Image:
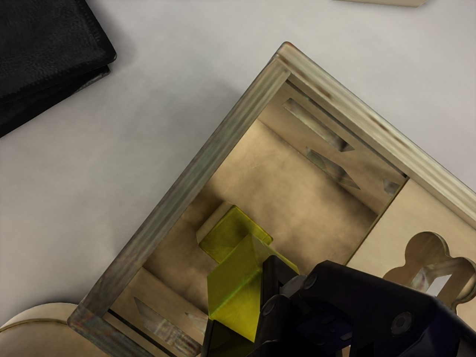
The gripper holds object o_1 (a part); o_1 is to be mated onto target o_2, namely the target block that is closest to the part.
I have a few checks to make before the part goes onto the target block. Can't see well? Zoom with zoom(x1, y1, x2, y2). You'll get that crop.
zoom(180, 197, 340, 357)
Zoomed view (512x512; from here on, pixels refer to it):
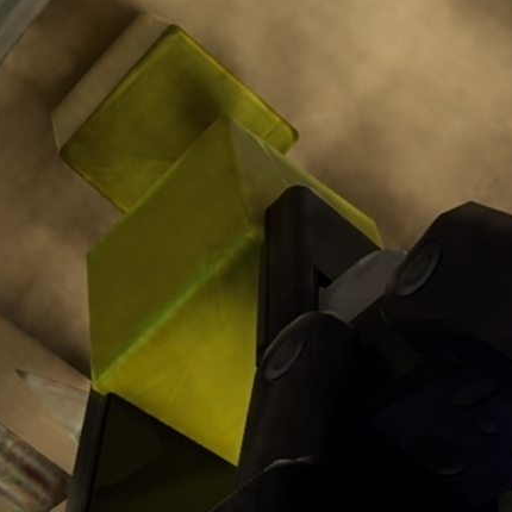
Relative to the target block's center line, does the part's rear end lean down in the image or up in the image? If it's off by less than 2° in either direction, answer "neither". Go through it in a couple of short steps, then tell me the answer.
Leading end at (230, 237)
20 mm back along its center line: (248, 329)
If it were straight, that would be at (251, 266)
The difference has a component of 65.9 px down in the image
At about 7.85 px/mm, that's 65.9 / 7.85 = 8.4 mm
Its rear end leans asin(8.4 / 20) = 25° that way, so its leading end points up in the image
=> Down
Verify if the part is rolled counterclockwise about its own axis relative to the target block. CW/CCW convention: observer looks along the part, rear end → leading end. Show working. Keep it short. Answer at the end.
Across its leading end, its midline runs from (161, 304) to (301, 166)
Matched to the target block, that would run from (158, 302) to (305, 169)
So it's rolled about 3° counterclockwise
=> Yes
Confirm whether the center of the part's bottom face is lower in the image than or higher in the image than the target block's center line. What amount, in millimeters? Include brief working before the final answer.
Leading end at (230, 237), target block at (180, 146)
Gap along the axis ≈ 39.4 mm
Pushed straight on, it lands at (199, 192)
Its miss has a component of 46.7 px down in the image
Scale that way ≈ 6.09 px/mm
Offset = 46.7 / 6.09 = 7.7 mm
=> Lower, 7.7 mm
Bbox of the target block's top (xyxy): [55, 20, 304, 271]
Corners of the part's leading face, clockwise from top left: (223, 110), (376, 221), (237, 354), (83, 253)
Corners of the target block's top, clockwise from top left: (173, 20), (304, 136), (188, 271), (55, 156)
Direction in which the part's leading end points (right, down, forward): [-0.09, -0.42, 0.90]
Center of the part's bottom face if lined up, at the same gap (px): (209, 182)
